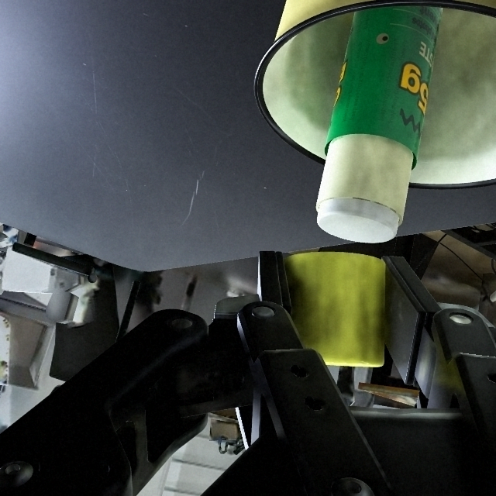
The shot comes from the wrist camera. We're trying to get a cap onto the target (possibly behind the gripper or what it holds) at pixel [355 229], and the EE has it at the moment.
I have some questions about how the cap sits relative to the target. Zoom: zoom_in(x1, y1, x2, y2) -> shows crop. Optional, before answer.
zoom_in(210, 150, 470, 410)
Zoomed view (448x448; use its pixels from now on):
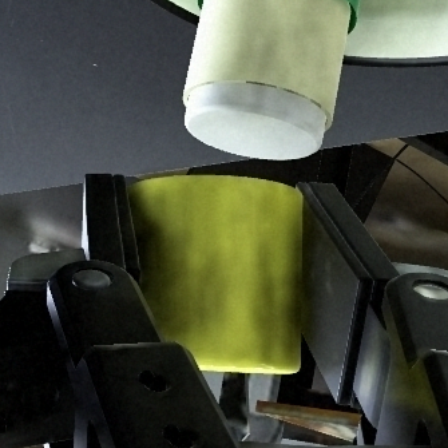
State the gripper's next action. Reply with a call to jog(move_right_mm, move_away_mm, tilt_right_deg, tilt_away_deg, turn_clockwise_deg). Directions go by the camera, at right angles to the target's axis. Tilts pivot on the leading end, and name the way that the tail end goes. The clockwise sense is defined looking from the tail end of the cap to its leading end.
jog(4.4, 3.8, -10, -4, 0)
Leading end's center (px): (213, 193)
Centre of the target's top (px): (251, 136)
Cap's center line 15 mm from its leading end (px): (211, 280)
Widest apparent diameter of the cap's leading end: 176 px
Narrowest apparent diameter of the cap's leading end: 36 px
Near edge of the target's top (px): (257, 112)
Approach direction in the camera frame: [0.24, -0.93, 0.27]
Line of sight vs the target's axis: 70 deg
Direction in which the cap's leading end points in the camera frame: [0.06, -0.97, 0.22]
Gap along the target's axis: 0.0130 m
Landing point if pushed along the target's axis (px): (227, 125)
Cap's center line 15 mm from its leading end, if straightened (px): (196, 277)
